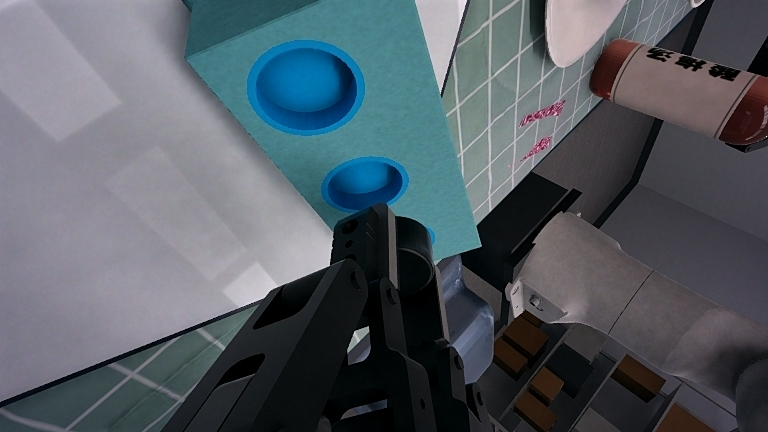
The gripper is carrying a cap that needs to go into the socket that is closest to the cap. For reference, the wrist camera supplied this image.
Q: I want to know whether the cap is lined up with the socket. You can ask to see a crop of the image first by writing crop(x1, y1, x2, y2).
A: crop(300, 120, 490, 310)
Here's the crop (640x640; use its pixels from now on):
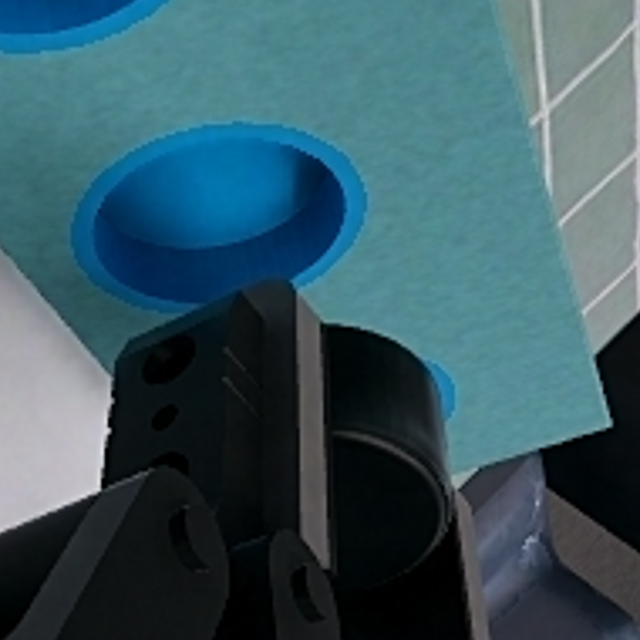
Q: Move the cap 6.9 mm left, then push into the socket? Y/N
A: No. Swing the cap's rear end 7° right and 12° farther from the camera, pivoting on its leading end. Then make that move, and push it straight in.
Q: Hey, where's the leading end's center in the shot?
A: [314, 413]
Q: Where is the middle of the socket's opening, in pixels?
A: [220, 226]
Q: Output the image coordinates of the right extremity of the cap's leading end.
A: [442, 400]
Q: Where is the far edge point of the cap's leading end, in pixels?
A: [325, 494]
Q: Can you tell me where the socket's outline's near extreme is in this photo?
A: [201, 142]
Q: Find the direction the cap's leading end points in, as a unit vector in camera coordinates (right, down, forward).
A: [-0.02, -0.69, 0.72]
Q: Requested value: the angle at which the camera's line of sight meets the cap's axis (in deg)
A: 48
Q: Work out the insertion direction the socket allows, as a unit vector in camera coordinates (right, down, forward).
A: [-0.17, -0.81, 0.56]
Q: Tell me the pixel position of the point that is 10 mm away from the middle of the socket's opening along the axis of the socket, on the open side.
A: [231, 286]
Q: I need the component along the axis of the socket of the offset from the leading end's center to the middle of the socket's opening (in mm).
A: 30.8
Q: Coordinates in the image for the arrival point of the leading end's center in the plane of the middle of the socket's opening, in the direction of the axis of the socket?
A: [272, 217]
